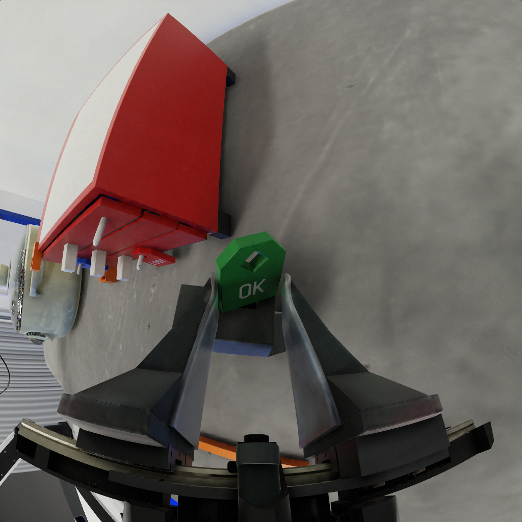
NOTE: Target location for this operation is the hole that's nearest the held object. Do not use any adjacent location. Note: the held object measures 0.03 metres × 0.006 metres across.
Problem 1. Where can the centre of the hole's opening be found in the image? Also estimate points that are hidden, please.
(227, 300)

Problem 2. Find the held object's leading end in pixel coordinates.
(248, 299)

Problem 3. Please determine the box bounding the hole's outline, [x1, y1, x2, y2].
[197, 291, 257, 309]

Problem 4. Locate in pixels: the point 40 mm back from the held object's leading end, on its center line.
(253, 238)

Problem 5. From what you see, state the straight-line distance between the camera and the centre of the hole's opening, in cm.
13.4 cm

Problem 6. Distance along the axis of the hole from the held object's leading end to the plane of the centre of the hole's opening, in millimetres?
5.3 mm

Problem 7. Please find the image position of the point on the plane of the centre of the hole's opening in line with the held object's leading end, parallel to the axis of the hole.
(248, 303)

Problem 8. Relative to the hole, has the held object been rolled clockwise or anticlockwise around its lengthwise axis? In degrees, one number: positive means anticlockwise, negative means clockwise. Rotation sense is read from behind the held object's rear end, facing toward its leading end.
28

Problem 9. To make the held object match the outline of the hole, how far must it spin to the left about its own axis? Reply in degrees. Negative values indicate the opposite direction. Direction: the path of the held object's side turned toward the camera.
28

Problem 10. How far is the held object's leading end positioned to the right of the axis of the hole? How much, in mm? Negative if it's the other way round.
10.7

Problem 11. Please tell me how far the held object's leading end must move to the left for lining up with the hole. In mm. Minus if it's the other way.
10.7

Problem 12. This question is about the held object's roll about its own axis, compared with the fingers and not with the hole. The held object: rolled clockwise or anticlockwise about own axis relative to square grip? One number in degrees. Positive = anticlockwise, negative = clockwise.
24

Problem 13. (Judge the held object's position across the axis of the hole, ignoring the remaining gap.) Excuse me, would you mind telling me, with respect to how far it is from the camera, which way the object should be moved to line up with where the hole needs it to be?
Farther from the camera

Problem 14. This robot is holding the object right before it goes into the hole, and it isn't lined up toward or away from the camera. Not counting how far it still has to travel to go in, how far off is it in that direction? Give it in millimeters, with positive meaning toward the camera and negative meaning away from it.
+1.8 mm

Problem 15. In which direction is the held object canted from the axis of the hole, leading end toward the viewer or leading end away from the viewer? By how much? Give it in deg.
Toward, 11°

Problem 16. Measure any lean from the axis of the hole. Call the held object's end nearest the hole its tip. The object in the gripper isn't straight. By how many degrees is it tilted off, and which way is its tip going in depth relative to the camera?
11°, tip toward the camera
